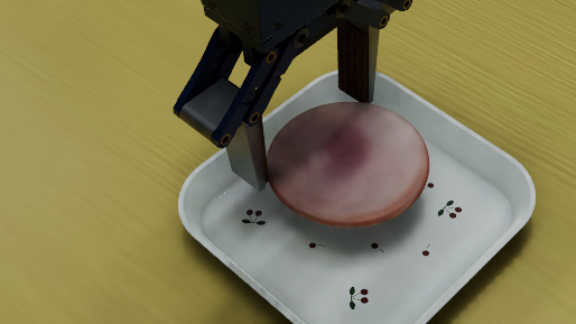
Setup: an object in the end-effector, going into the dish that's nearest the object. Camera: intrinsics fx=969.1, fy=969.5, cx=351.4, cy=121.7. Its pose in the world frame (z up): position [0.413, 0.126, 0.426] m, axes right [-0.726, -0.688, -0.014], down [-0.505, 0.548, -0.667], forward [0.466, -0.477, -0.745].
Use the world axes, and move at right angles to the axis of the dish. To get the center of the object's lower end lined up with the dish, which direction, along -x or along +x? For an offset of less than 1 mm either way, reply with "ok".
-x
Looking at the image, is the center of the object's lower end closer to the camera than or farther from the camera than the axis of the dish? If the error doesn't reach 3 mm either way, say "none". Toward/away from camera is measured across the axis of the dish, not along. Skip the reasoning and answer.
farther
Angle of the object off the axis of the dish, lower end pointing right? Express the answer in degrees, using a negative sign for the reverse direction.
-1
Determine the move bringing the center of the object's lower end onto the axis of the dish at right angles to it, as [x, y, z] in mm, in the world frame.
[-14.6, 8.6, 0.0]
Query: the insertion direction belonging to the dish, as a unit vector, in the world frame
[0.00, 0.00, -1.00]
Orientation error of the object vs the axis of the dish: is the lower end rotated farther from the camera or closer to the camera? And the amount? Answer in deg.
1° closer
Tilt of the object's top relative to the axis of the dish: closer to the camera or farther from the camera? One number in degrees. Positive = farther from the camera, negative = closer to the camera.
1
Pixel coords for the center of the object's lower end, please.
(347, 164)
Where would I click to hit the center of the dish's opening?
(356, 194)
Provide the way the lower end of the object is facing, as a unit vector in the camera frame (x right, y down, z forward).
[0.00, 0.68, 0.74]
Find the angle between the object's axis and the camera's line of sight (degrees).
40
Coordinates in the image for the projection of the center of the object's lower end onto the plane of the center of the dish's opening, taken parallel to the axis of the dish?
(348, 170)
